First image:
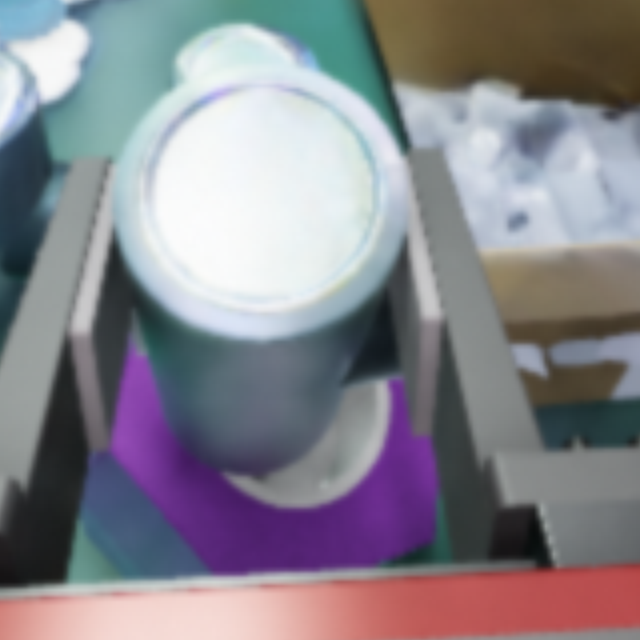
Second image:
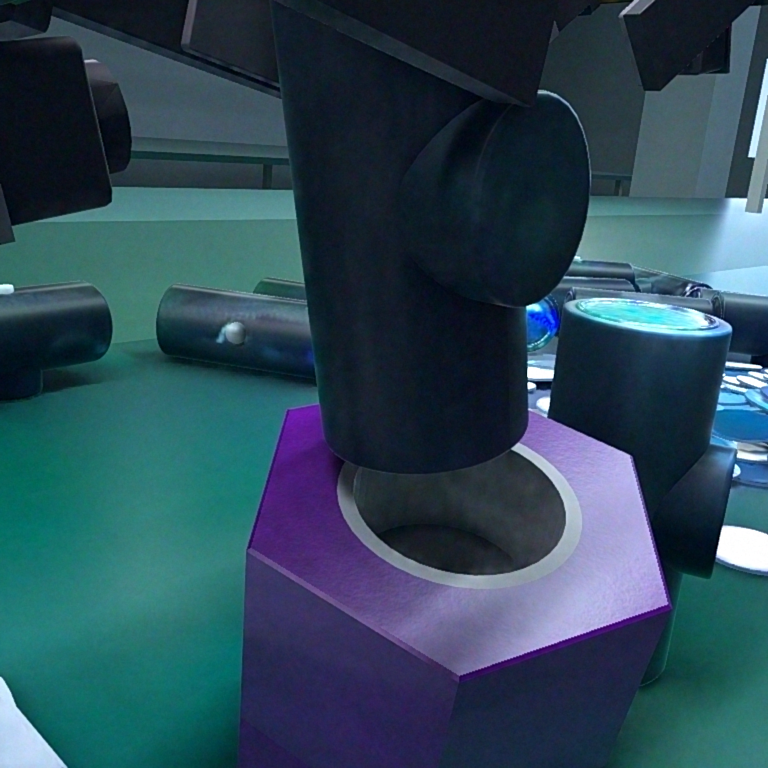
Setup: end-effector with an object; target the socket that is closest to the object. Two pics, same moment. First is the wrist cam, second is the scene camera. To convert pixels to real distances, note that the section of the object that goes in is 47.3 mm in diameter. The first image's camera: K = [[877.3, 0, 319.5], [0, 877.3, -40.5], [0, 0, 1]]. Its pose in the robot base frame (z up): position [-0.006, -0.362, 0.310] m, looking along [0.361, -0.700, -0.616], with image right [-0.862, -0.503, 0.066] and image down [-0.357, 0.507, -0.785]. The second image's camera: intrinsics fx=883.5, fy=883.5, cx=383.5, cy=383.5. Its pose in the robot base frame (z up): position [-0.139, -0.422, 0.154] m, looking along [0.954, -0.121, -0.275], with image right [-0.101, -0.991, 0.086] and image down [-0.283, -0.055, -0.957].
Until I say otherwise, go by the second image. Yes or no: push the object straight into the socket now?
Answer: No. Swing the object's tail end 13° right and 8° to the near side, pivoting on its leading end. Move the object 10.7 mm right and 9.5 mm to the near side. Then slide it straight in.
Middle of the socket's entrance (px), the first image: [292, 386]
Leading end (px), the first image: [251, 371]
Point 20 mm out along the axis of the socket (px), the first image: [316, 362]
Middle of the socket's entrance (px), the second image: [459, 496]
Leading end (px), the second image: [425, 428]
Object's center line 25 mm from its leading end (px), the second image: [418, 327]
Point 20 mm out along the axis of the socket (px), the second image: [474, 426]
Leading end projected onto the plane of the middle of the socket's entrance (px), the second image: [419, 462]
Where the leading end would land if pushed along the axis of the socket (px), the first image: [241, 383]
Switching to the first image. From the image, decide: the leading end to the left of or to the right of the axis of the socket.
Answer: Left
